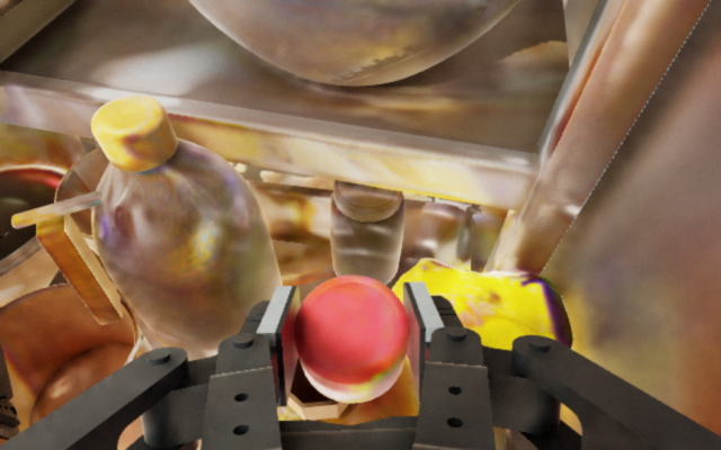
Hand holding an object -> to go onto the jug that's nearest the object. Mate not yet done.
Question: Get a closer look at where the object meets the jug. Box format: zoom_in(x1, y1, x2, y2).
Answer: zoom_in(220, 210, 460, 450)
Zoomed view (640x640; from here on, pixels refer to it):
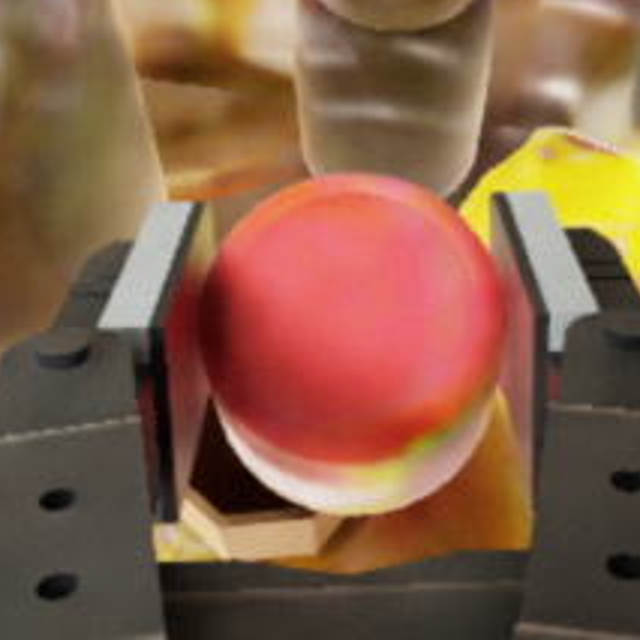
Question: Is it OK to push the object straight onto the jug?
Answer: No. Shift the object 13 mm left and 1 mm to the near side. Then push it straight on.
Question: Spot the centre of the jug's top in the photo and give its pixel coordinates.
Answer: [260, 411]
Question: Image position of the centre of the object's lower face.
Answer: [355, 372]
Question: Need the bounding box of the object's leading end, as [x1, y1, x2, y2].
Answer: [216, 246, 494, 517]
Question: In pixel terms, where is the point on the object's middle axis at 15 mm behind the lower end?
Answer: [354, 325]
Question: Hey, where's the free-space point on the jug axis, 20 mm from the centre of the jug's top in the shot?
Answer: [249, 350]
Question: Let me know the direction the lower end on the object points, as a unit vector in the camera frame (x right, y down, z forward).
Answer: [0.00, 0.59, 0.80]
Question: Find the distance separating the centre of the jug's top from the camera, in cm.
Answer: 16.7 cm
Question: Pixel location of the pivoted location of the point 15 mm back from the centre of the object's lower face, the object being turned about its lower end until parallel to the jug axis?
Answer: [354, 323]
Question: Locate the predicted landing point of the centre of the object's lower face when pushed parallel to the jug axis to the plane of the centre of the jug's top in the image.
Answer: [355, 391]
